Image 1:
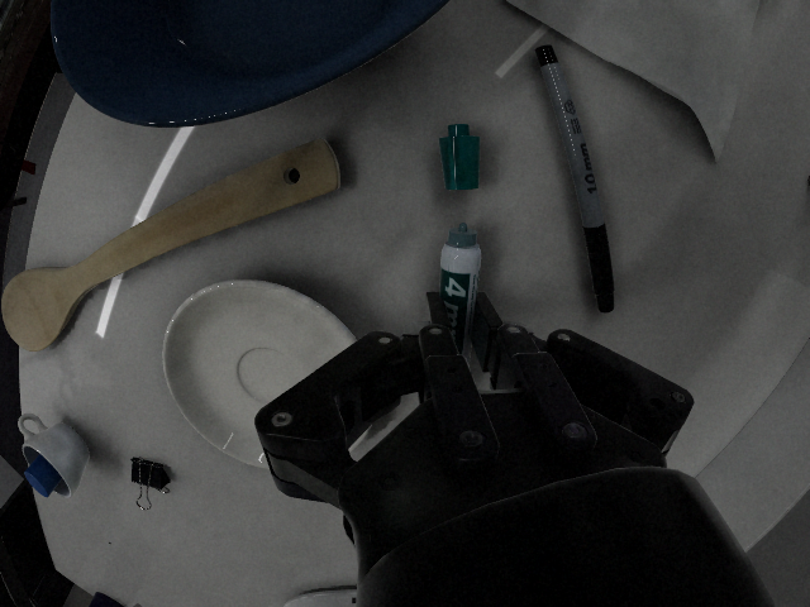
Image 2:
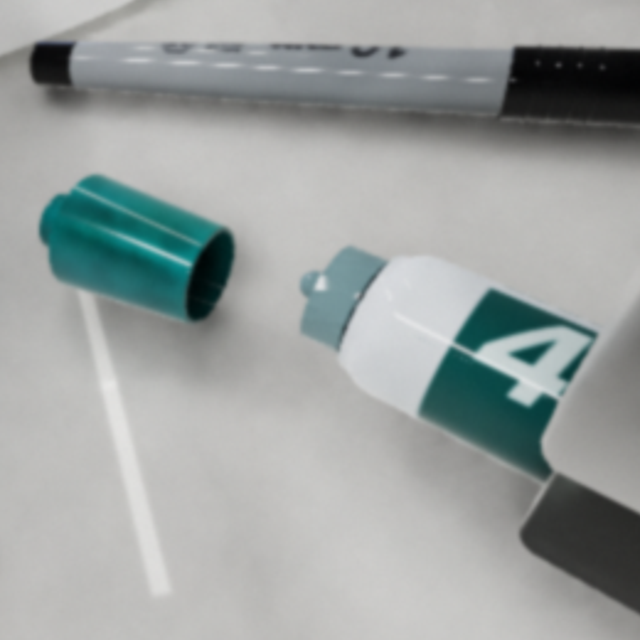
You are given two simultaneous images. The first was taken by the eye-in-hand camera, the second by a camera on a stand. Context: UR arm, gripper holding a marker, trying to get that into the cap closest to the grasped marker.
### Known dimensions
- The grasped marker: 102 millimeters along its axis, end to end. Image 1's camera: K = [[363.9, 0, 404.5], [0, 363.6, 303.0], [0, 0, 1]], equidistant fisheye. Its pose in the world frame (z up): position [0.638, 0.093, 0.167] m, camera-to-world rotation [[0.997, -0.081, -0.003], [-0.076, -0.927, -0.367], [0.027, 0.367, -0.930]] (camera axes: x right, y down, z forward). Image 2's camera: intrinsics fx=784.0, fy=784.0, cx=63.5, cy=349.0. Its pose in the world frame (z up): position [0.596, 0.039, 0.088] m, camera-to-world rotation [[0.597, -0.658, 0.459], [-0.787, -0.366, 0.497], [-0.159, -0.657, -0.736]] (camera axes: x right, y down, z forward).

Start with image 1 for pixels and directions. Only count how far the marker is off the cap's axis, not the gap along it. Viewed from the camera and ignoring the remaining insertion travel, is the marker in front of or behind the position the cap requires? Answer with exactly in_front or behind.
in_front

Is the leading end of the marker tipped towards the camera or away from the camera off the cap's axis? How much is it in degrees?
2 deg towards

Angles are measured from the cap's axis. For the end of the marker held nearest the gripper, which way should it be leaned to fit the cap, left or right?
right

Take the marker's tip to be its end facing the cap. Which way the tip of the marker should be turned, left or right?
It should be turned to the left.
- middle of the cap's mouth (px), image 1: (462, 188)
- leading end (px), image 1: (463, 222)
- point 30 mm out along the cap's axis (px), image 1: (464, 254)
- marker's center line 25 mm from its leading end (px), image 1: (459, 277)
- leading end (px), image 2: (301, 279)
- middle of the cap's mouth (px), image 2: (210, 276)
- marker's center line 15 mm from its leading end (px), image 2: (415, 333)
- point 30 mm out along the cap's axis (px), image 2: (424, 355)
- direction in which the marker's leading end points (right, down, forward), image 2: [-0.74, -0.46, 0.50]
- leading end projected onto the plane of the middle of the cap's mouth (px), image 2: (204, 245)
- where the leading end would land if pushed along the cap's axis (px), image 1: (461, 189)
